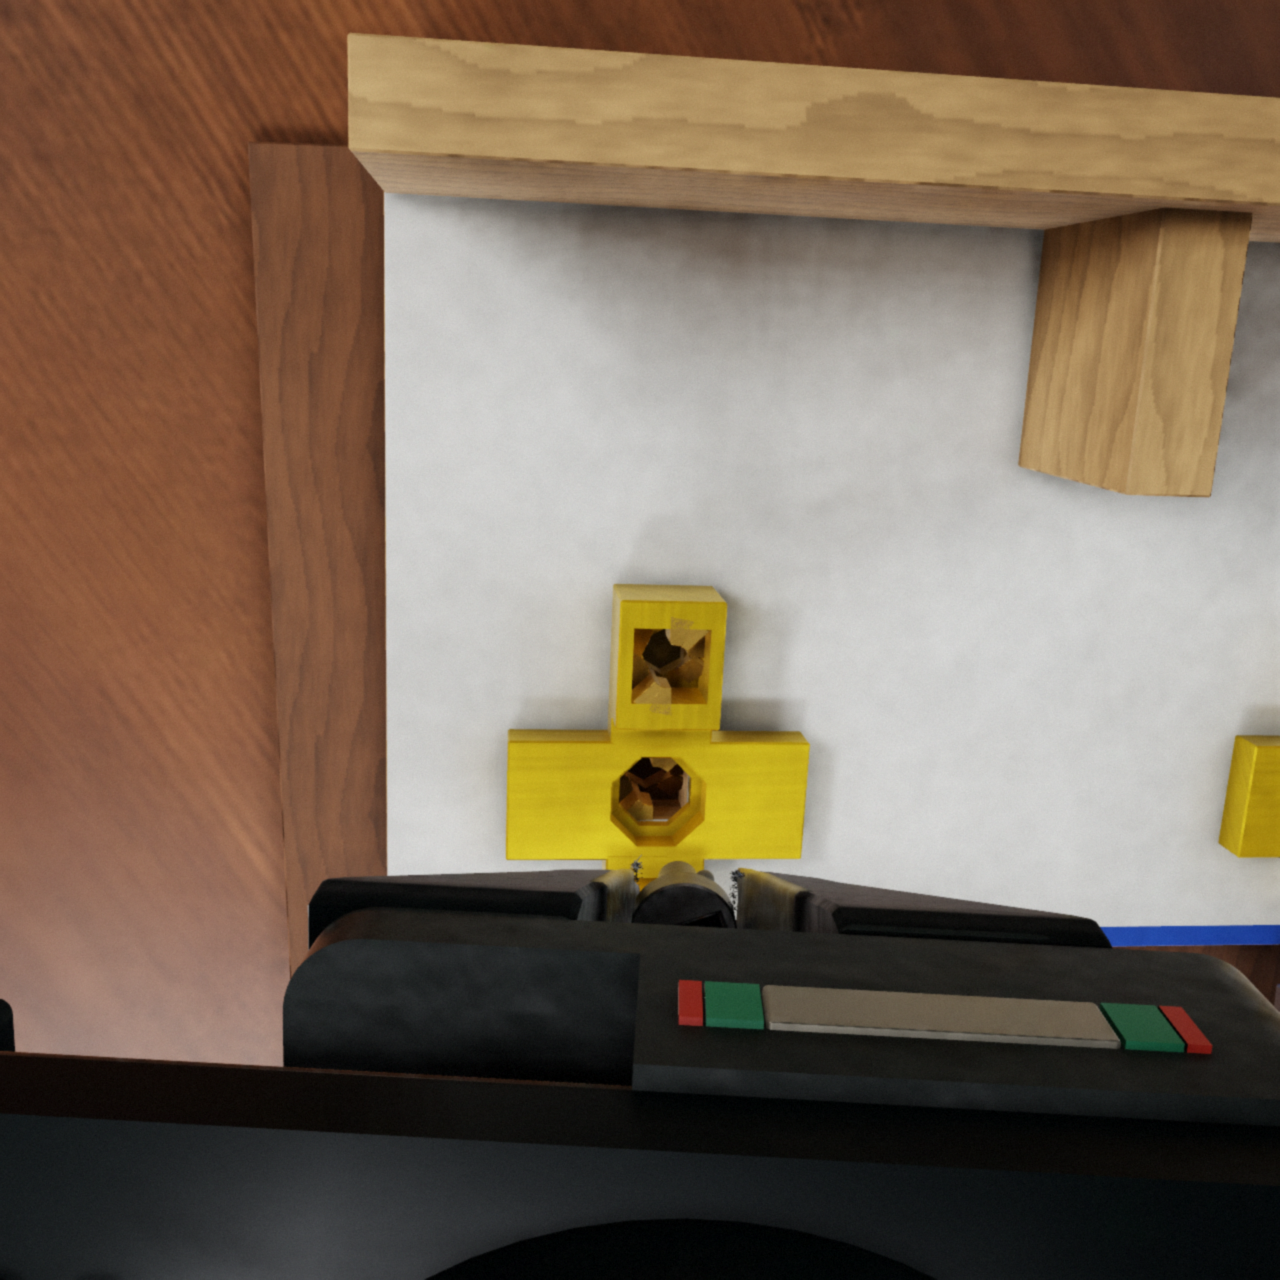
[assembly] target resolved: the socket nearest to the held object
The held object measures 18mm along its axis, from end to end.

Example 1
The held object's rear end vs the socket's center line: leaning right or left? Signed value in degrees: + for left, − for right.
5
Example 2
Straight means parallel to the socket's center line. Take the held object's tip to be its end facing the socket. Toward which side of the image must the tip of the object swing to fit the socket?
Left
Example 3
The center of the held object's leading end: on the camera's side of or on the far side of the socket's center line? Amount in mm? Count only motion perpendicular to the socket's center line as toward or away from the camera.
Far side, 5.6 mm
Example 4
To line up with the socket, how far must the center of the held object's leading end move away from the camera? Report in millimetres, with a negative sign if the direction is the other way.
-5.6
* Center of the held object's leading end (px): (677, 875)
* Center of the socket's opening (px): (658, 801)
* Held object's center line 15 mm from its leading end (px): (682, 922)
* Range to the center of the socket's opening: 20.2 cm
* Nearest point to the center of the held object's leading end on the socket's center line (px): (671, 840)
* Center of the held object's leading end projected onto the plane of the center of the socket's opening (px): (663, 834)
